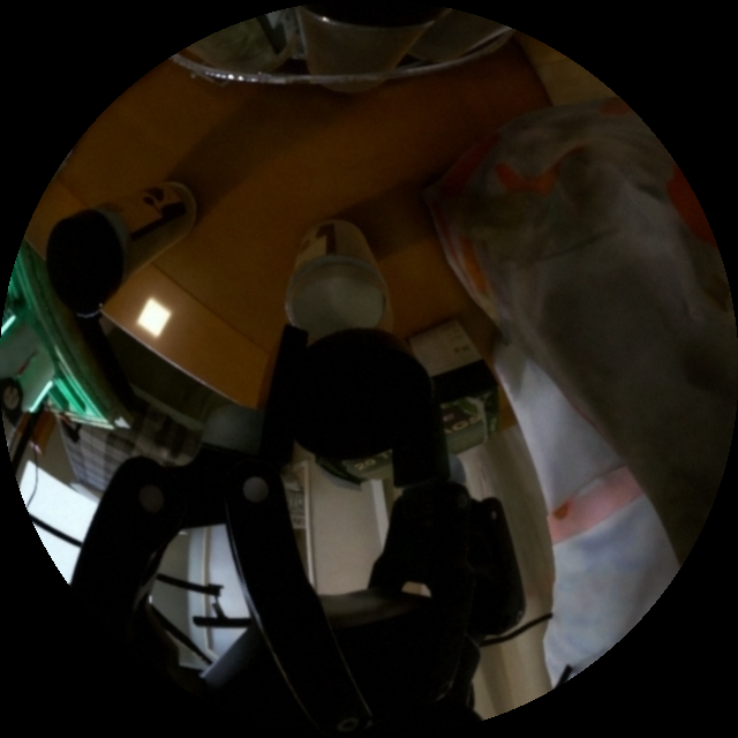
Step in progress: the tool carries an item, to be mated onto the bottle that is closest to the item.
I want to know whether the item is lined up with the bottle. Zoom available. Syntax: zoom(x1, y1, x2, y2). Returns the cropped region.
zoom(170, 160, 480, 470)
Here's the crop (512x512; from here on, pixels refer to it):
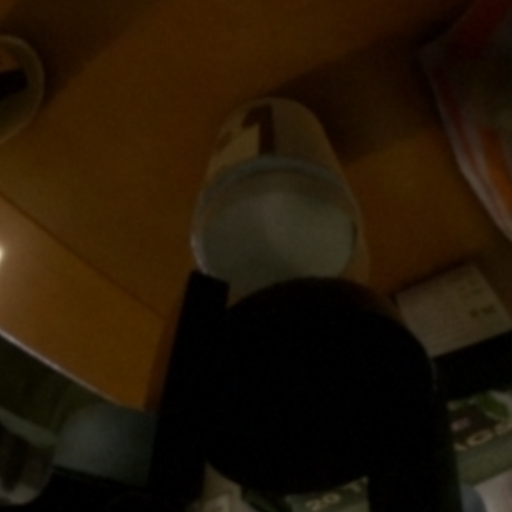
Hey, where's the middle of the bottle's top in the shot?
[277, 243]
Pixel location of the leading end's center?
[306, 379]
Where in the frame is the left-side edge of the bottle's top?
[192, 254]
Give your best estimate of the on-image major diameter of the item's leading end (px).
225 px
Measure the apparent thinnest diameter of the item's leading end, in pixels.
173 px
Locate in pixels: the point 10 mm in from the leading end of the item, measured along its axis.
[317, 413]
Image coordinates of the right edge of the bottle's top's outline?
[364, 235]
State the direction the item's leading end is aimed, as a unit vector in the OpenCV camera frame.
[-0.25, -0.56, 0.79]
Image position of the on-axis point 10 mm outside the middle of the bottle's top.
[279, 265]
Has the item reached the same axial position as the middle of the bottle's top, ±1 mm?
No
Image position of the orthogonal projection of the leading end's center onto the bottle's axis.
[286, 344]
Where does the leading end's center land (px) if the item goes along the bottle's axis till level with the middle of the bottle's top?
[292, 276]
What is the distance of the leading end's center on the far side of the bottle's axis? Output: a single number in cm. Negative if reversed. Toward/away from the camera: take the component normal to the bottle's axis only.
1.0
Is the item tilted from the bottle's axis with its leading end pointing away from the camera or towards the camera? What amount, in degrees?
Away, 9°
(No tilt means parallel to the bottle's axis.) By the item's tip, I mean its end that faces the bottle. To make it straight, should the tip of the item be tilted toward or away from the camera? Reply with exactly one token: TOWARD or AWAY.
TOWARD
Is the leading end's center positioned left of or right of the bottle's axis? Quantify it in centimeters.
Right, 0.3 cm
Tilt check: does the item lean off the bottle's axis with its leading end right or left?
Left
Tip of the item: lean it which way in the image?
Right
